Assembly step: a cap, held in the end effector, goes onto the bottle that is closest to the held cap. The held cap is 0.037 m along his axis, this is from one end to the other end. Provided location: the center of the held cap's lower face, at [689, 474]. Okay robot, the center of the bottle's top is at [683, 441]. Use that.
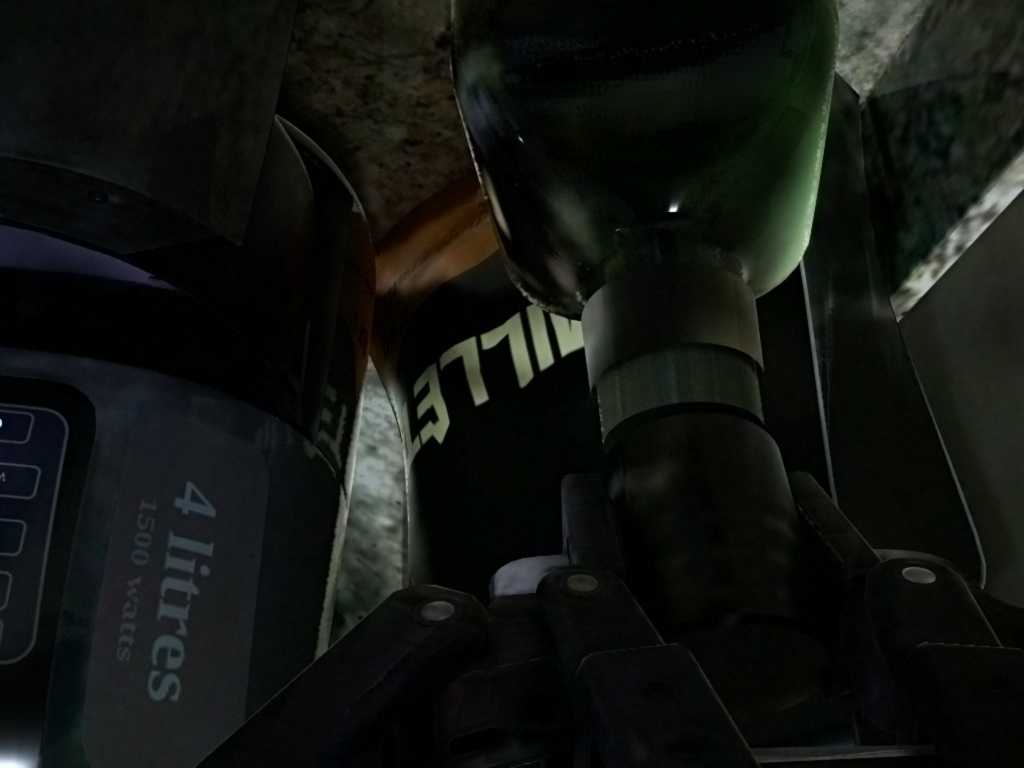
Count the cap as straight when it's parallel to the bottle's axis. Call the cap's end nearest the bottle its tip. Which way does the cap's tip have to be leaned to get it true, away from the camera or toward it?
Toward

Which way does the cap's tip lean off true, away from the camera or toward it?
Away

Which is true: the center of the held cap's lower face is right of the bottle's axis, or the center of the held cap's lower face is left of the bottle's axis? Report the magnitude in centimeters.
right, 0.03 cm

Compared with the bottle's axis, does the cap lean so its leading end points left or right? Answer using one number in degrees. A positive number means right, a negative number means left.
-3

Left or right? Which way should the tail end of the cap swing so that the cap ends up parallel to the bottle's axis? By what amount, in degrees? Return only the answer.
left, 3°

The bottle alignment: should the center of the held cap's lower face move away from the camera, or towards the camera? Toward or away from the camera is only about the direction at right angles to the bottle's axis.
towards
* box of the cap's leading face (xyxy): [599, 412, 781, 528]
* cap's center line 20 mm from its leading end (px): [708, 574]
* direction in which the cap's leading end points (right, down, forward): [-0.01, -0.71, 0.71]
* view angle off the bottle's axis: 63°
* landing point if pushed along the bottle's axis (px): [685, 446]
